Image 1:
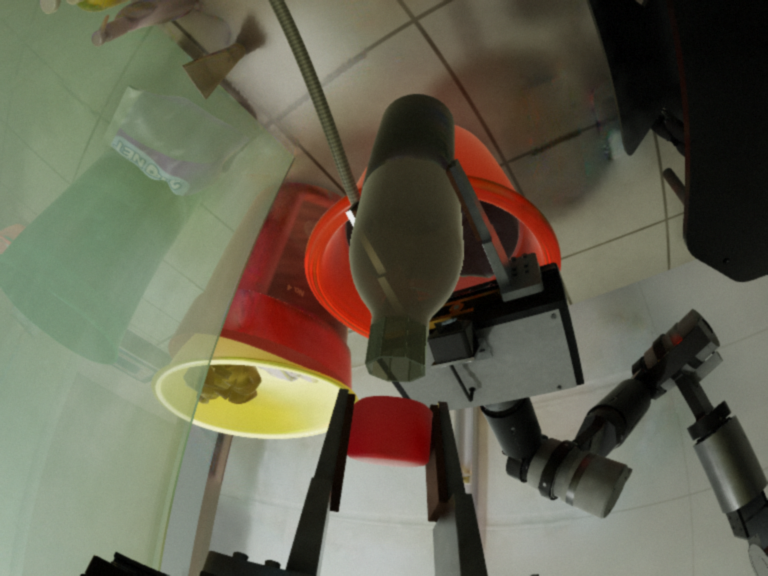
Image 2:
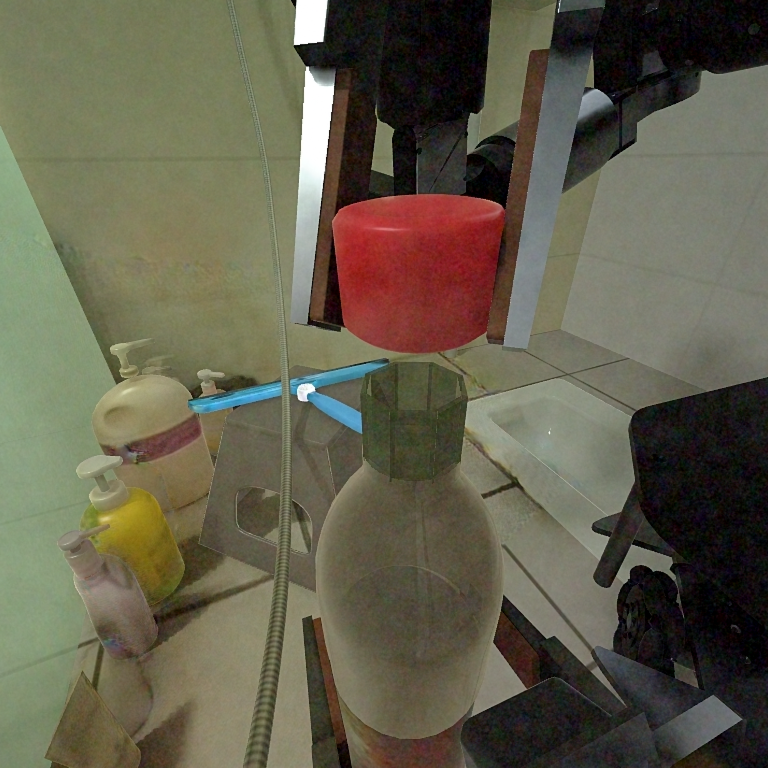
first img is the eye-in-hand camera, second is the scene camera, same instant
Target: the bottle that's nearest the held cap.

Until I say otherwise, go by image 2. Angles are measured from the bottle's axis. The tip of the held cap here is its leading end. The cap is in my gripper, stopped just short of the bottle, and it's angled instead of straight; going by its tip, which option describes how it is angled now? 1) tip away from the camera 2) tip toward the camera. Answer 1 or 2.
1
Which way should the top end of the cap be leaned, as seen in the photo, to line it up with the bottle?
Right
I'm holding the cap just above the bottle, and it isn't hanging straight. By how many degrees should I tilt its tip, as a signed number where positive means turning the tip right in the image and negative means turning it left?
-2°
